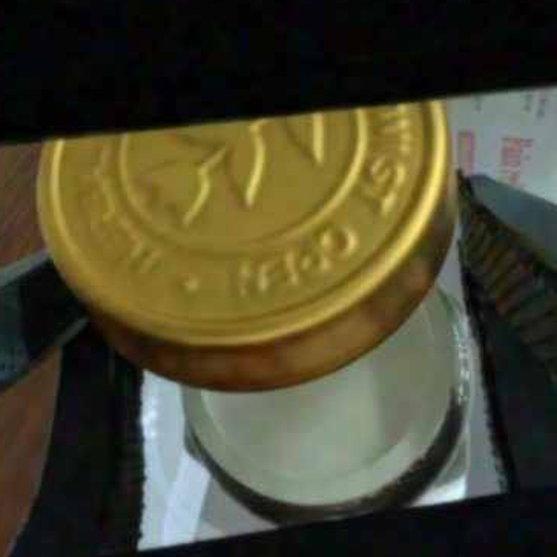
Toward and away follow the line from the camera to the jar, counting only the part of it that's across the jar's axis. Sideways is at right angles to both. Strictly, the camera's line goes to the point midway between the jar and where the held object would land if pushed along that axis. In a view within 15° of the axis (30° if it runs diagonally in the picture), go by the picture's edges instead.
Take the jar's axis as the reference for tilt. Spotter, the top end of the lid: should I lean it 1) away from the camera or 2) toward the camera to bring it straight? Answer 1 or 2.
2
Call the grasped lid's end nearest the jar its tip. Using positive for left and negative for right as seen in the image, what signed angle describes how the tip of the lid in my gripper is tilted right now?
3°
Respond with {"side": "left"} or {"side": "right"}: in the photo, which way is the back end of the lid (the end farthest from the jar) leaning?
{"side": "right"}
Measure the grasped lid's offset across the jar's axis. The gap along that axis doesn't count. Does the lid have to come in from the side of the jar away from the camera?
Yes
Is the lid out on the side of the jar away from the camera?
Yes
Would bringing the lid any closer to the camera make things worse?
No
